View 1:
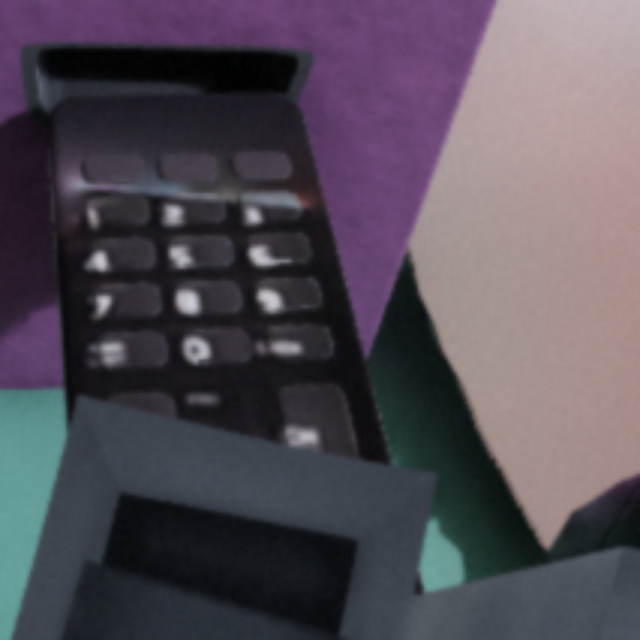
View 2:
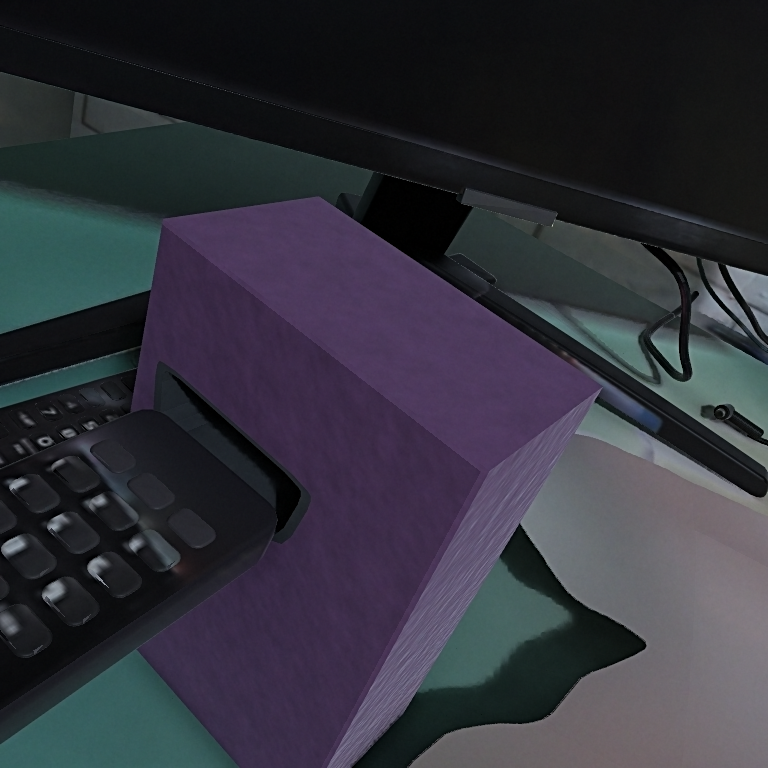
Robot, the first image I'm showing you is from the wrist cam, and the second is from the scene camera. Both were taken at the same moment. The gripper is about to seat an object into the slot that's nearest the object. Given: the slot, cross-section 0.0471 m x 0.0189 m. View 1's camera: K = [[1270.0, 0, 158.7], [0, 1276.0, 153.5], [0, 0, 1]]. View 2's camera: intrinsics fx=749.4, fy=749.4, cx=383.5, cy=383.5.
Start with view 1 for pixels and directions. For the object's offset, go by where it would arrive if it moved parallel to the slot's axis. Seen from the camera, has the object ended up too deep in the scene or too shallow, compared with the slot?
Too deep
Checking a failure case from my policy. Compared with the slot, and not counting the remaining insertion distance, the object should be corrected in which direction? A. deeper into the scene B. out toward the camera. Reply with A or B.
B
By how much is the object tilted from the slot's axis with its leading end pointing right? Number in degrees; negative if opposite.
-1
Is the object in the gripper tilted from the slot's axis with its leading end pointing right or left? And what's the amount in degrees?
left, 1°
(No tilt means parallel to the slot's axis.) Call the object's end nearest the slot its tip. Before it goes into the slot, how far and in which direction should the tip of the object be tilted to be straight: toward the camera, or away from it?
3° away from the camera
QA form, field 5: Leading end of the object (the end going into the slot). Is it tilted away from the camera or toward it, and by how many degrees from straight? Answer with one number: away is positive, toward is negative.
-3°
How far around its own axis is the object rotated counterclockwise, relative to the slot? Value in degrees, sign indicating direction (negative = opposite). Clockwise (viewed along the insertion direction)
2
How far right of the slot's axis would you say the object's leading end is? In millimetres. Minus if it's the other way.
0
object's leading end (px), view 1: [170, 121]
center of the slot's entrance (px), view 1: [164, 89]
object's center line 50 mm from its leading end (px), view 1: [206, 351]
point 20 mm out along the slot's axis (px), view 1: [175, 167]
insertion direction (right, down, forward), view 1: [-0.09, -0.70, 0.71]
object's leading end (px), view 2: [213, 480]
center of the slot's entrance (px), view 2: [222, 454]
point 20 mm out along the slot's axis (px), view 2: [150, 488]
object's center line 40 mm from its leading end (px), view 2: [56, 568]
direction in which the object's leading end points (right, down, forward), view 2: [0.60, -0.33, 0.73]
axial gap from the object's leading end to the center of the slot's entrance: 2 mm
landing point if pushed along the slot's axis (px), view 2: [221, 476]
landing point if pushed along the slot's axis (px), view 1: [169, 112]
